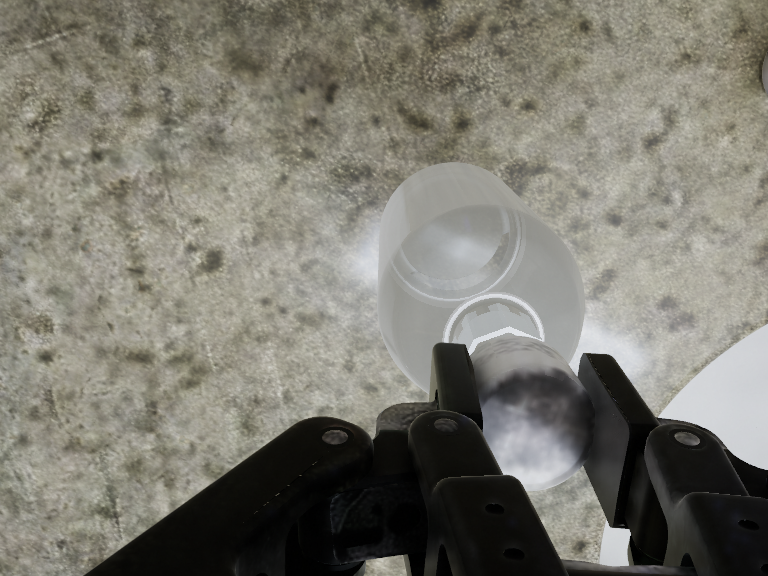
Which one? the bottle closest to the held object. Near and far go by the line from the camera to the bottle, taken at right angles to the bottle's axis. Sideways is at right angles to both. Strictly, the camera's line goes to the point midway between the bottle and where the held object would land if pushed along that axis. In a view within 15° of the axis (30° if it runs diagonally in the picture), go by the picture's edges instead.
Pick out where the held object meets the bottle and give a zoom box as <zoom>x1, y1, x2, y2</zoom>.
<zoom>410, 300, 610, 500</zoom>
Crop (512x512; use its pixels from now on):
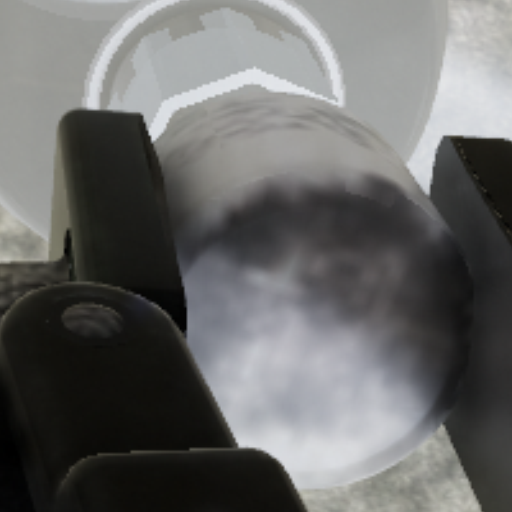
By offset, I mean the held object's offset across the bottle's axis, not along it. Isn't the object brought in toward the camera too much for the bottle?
No
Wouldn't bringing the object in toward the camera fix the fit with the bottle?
Yes
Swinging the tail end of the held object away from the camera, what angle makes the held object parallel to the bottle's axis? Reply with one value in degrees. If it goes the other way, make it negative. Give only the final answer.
3
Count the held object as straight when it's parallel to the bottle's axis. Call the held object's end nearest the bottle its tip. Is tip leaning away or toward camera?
away
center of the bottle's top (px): (245, 184)
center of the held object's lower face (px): (266, 240)
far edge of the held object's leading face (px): (319, 374)
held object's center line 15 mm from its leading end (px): (294, 305)
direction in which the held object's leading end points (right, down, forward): [0.01, -0.22, 0.97]
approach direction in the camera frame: [0.01, -0.27, 0.96]
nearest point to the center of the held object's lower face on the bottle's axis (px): (257, 214)
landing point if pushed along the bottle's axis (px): (254, 209)
